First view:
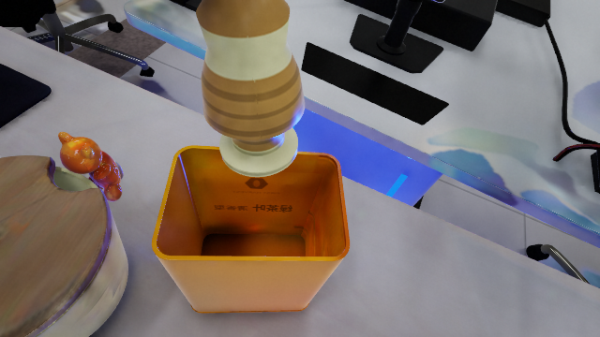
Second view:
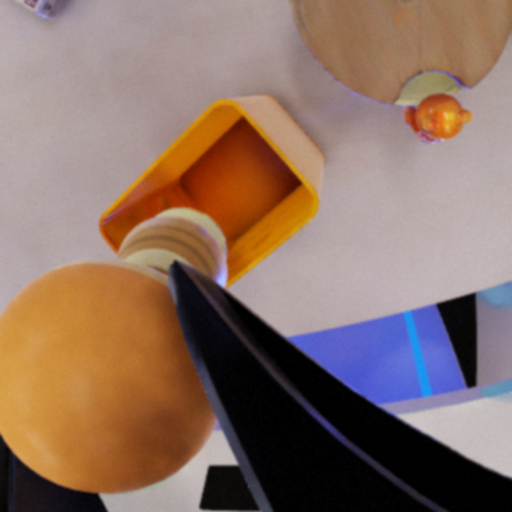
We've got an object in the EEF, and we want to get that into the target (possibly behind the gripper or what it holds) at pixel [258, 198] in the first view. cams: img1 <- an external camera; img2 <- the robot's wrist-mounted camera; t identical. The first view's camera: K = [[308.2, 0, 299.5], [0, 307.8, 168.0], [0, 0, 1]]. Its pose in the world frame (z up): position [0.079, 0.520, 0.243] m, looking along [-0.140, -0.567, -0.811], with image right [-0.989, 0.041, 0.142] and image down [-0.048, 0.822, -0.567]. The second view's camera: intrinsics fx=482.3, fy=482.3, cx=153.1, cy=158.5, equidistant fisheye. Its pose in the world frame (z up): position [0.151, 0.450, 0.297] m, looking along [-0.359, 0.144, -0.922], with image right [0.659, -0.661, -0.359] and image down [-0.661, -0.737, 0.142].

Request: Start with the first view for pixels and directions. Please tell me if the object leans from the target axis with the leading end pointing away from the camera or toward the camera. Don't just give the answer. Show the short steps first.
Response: If it were straight, the object would be seen about 39° from end-on
It's seen about 43° from end-on
Its rear end leans 43 - 39 = 4° away from the camera, so its leading end points toward the camera
So: toward
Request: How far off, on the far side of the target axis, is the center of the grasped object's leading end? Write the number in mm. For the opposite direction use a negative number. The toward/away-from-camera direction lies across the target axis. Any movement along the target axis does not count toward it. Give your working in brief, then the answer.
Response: The first view: leading end at (259, 146), target at (258, 198)
The second view: leading end at (183, 249), target at (201, 216)
Let g be the gap along the axis, d the offset away from the first view's camera, and s the offset to the right in the first view
s ≈ -0.7 mm
In the first view it looks 20.3 mm out along the axis: 0.49 g + 0.87 d = 20.3
In the second view it looks 4.0 mm across the axis (down is positive): 1.0 d - 0.05 s = 4.0
Solving: g = 34.4 mm, d = 4.0 mm
So: 4.0
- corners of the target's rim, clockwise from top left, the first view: (178, 147), (336, 156), (349, 257), (153, 255)
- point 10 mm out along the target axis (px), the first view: (258, 187)
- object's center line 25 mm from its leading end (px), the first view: (253, 94)
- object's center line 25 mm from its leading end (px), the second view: (168, 274)
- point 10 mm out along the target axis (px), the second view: (194, 223)
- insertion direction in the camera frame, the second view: [0.36, -0.14, 0.92]
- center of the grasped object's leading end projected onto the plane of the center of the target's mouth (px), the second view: (209, 223)
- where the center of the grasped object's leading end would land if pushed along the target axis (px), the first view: (257, 191)
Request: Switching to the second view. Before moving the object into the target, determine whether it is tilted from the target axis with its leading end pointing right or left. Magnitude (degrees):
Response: 7° left
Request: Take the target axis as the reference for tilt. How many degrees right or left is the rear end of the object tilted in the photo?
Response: 7° right.
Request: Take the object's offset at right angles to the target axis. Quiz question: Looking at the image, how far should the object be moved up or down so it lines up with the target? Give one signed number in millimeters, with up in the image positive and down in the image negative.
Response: +2.3 mm
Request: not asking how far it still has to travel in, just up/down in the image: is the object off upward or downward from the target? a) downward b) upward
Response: a
